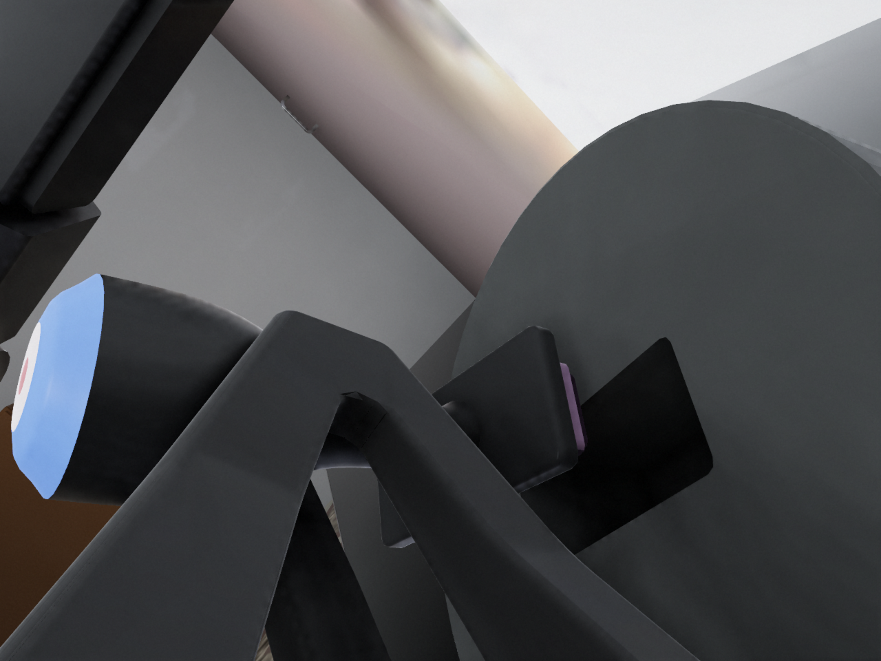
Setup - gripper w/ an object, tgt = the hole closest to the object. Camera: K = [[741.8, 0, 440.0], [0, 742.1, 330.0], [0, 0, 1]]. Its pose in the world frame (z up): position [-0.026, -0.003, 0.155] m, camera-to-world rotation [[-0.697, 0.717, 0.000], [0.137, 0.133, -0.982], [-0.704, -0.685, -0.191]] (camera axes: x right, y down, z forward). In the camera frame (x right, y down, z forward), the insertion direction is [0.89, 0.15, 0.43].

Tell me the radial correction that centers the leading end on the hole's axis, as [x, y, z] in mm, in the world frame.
[-2.1, 6.2, -0.8]
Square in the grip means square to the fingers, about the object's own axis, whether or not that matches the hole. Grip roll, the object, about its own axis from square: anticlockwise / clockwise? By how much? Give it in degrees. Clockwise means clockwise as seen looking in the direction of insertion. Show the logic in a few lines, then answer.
Across its leading end, its midline runs from (493, 411) to (505, 495)
Square in the fingers, that would run from (484, 419) to (515, 487)
So it's rolled about 20° clockwise
=> clockwise, 20°
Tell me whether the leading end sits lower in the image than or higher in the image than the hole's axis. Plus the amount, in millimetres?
higher, 0.6 mm
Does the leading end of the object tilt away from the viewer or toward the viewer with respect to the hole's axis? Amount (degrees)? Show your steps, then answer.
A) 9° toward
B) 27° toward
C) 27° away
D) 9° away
If it were straight, the object would be seen about 59° from end-on
It's seen about 50° from end-on
Its tail end leans 59 - 50 = 9° toward the viewer, so its leading end points away from the viewer
=> D
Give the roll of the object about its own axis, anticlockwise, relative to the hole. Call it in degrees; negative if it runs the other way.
-5
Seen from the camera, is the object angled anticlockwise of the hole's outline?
No
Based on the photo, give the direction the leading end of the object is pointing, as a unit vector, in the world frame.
[-0.41, -0.40, -0.82]
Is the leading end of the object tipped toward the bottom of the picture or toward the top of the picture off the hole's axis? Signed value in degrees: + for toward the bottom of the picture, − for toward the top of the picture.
3
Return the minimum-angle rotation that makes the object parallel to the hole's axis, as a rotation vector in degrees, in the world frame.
[6, 5, -5]
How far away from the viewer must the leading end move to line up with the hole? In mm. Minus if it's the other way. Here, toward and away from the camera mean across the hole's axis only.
-6.5
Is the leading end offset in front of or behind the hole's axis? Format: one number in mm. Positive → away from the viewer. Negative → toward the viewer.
6.5
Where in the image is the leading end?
(499, 452)
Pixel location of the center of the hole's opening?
(596, 465)
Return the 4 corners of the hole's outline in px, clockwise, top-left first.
(514, 462), (667, 332), (717, 468), (537, 577)
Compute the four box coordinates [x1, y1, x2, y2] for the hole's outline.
[514, 332, 717, 577]
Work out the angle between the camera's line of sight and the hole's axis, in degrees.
52°
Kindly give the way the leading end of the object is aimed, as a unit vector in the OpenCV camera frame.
[0.81, 0.21, 0.55]
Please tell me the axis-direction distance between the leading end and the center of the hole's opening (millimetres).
12.1 mm
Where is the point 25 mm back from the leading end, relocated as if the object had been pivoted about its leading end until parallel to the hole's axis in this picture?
(330, 436)
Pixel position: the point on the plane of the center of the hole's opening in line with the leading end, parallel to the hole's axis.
(569, 458)
